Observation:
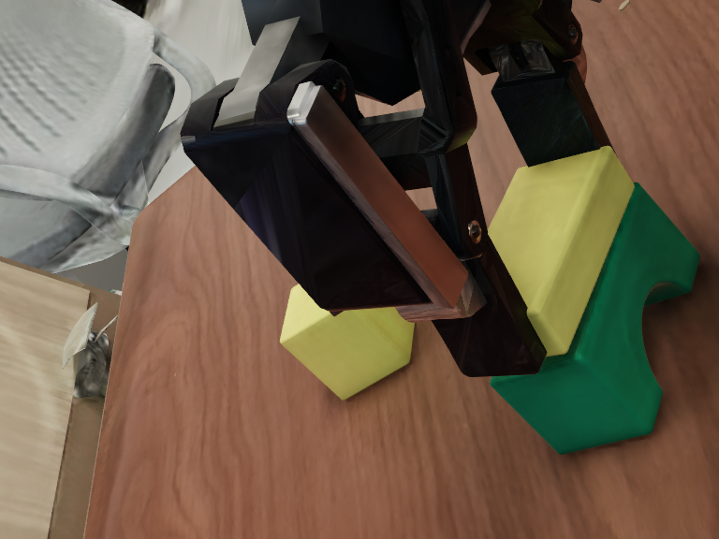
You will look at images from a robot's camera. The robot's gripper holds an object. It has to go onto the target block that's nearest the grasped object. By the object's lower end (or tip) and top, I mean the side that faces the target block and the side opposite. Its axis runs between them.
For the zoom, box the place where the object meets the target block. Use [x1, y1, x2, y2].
[279, 99, 719, 539]
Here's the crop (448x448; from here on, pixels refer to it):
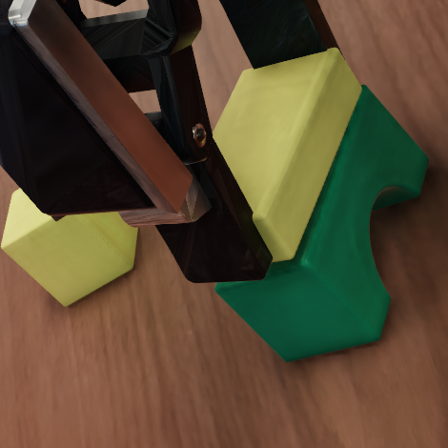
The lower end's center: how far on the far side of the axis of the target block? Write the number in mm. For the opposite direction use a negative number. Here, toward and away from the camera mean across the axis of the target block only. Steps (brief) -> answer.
Lower end at (281, 180), target block at (290, 183)
Gap along the axis ≈ 3.5 mm
Pushed straight on, it lands at (289, 189)
Its miss has a component of 4.2 px towards the camera
Scale that way ≈ 2.0 px/mm
Offset = 4.2 / 2.0 = 2.1 mm
Answer: -2.1
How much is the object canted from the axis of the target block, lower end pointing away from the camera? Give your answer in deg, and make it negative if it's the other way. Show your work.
If it were straight, the object would be seen about 61° from end-on
It's seen about 59° from end-on
Its top leans 61 - 59 = 2° towards the camera, so its lower end points away from the camera
Answer: 2
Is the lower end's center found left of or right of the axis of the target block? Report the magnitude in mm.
left, 1.1 mm
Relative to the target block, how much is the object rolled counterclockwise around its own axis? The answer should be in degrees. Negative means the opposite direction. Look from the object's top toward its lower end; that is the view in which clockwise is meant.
-1
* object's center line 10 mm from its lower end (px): (261, 150)
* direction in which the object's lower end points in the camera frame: [0.54, 0.71, 0.45]
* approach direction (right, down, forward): [0.65, 0.65, 0.40]
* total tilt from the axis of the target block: 8°
